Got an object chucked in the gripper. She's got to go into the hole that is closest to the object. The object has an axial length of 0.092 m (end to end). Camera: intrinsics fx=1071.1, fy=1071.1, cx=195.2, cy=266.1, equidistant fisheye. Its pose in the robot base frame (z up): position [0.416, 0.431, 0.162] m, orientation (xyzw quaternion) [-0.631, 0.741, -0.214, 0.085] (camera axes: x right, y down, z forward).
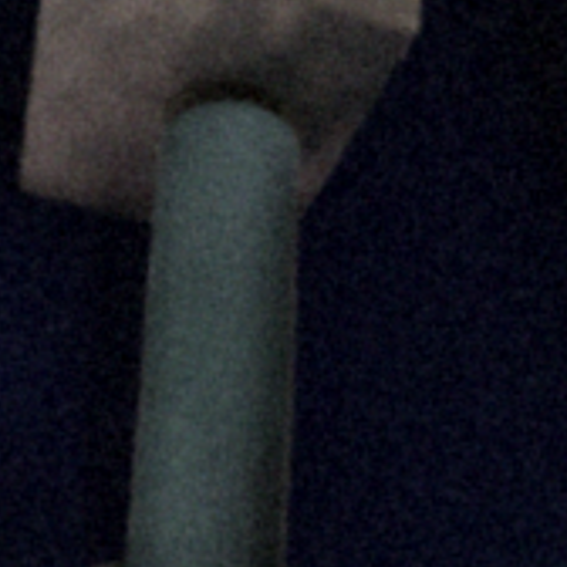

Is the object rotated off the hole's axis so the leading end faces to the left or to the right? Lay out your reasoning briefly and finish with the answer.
Leading end at [230, 121]
50 mm back along its center line: [205, 512]
If it were straight, that would be at [156, 497]
The difference has a component of 52.3 px to the right
At about 8.95 px/mm, that's 52.3 / 8.95 = 5.8 mm
Its tail end leans asin(5.8 / 50) = 7° that way, so its leading end points to the left
Final answer: left

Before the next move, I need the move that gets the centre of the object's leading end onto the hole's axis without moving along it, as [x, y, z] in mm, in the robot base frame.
[-0.1, -0.4, -2.2]

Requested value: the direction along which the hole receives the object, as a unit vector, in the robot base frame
[0.93, -0.36, 0.00]

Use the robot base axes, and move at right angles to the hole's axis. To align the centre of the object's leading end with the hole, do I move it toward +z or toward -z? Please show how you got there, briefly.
Move to the right ≈ 0.2 mm, along [-0.36, -0.93, 0.07]
Move away from the viewer ≈ 2.2 mm, along [-0.02, -0.06, -1.00]
z: 0.2 × 0.07 + 2.2 × -1.0 = -2.2 mm
Final answer: -z

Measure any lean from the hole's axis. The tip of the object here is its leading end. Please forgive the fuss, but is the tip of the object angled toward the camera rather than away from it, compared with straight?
Yes

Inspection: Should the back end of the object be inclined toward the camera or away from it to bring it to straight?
The back end should be inclined 6° toward the camera.

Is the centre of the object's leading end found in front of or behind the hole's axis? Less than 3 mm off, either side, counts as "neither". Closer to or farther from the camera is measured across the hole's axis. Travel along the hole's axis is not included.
neither

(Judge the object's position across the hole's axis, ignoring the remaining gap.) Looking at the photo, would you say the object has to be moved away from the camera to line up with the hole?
Yes

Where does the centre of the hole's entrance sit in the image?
[232, 122]

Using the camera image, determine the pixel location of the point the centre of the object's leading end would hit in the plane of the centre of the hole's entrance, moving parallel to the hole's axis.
[232, 113]

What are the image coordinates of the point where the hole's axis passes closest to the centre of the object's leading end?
[230, 131]

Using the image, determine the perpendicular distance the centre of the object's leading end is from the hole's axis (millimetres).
2.2 mm
